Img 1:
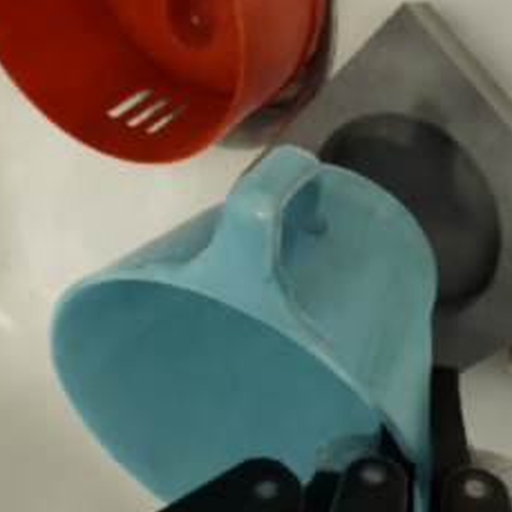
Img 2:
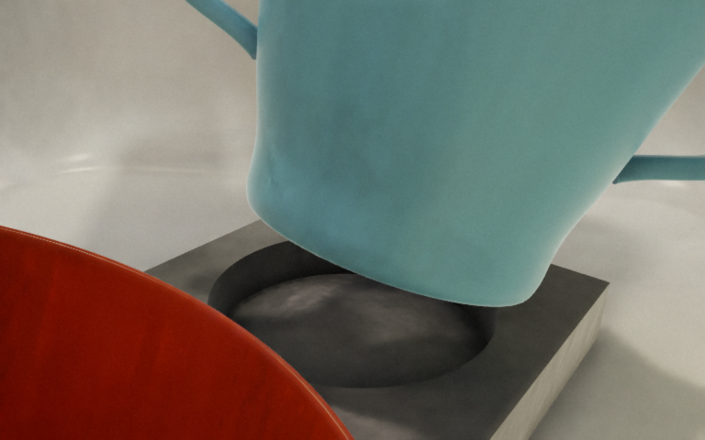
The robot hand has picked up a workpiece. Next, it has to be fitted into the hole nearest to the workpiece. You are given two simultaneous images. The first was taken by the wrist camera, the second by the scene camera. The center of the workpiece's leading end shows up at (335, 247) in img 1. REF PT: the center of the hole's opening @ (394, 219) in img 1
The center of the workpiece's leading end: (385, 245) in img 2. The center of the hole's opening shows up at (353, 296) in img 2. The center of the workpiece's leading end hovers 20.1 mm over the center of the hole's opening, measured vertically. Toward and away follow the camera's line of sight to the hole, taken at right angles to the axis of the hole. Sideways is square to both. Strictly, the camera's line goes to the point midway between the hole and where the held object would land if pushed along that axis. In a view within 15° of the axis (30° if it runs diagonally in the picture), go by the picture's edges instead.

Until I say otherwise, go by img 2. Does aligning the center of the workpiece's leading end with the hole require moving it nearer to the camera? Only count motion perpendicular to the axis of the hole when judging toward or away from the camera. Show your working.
Img 2: leading end at (385, 245), hole at (353, 296)
Img 1: leading end at (335, 247), hole at (394, 219)
Let g be the gap along the axis, d the offset away from img 2's camera, and s the offset to the right in img 2
s ≈ 7.2 mm
In img 2 it looks 12.1 mm out along the axis: 0.86 g + 0.52 d - 0.01 s = 12.1
In img 1 it looks 20.8 mm out along the axis: 0.56 g - 0.49 d + 0.67 s = 20.8
Solving: g = 20.0 mm, d = -9.7 mm
Answer: No
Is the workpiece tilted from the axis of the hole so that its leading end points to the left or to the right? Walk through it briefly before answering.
Leading end at (385, 245)
50 mm back along its center line: (463, 32)
If it were straight, that would be at (401, 21)
The difference has a component of 66.5 px to the right
At about 4.84 px/mm, that's 66.5 / 4.84 = 13.7 mm
Its tail end leans asin(13.7 / 50) = 16° that way, so its leading end points to the left
Answer: Left
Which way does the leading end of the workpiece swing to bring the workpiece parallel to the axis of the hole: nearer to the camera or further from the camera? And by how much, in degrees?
Further, 12°
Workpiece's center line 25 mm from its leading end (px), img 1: (300, 306)
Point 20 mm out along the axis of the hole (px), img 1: (365, 240)
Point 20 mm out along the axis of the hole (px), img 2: (356, 226)
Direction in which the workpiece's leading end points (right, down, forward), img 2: [-0.32, 0.92, 0.21]
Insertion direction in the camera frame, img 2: [-0.04, 0.91, 0.41]
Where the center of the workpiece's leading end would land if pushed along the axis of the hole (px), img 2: (380, 318)
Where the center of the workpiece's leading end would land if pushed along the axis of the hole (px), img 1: (366, 226)
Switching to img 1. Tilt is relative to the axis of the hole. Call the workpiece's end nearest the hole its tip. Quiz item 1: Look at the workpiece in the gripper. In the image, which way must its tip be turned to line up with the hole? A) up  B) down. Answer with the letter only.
B
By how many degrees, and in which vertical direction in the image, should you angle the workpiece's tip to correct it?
19° down
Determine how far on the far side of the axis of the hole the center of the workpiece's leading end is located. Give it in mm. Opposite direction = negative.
11.6
